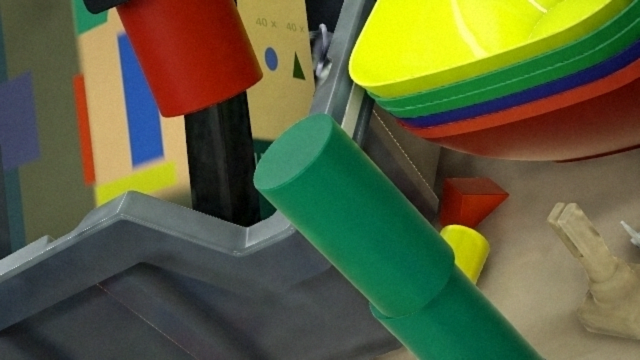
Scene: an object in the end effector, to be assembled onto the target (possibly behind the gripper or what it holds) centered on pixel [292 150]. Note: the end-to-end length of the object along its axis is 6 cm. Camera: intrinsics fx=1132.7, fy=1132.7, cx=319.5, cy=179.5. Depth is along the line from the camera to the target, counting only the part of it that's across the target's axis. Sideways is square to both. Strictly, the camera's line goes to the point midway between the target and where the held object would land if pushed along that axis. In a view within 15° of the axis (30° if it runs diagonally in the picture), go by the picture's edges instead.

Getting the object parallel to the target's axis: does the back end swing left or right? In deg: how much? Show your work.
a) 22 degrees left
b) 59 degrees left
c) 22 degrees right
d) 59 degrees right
Lower end at (213, 96)
20 mm back along its center line: (184, 26)
If it were straight, that would be at (161, 44)
The difference has a component of 28.6 px right
At about 3.82 px/mm, that's 28.6 / 3.82 = 7.5 mm
Its back end leans asin(7.5 / 20) = 22° that way, so its lower end points left
=> a
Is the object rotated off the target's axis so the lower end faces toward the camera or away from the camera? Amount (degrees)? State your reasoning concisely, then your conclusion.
If it were straight, the object would be seen about 71° from end-on
It's seen about 81° from end-on
Its back end leans 81 - 71 = 10° away from the camera, so its lower end points toward the camera
=> toward, 10 degrees
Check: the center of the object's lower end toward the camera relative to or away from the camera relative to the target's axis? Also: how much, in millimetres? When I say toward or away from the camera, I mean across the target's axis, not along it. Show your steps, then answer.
Lower end at (213, 96), target at (292, 150)
Gap along the axis ≈ 29.5 mm
Pushed straight on, it lands at (283, 167)
Its miss has a component of 6.2 px toward the camera
Scale that way ≈ 1.44 px/mm
Offset = 6.2 / 1.44 = 4.3 mm
=> toward, 4.3 mm
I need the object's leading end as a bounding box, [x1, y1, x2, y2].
[162, 74, 264, 118]
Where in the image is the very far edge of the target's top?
(277, 136)
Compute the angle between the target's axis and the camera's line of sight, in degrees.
66 degrees
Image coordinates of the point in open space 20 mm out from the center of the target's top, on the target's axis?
(245, 102)
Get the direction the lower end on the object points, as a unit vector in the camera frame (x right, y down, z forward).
[0.35, 0.90, 0.25]
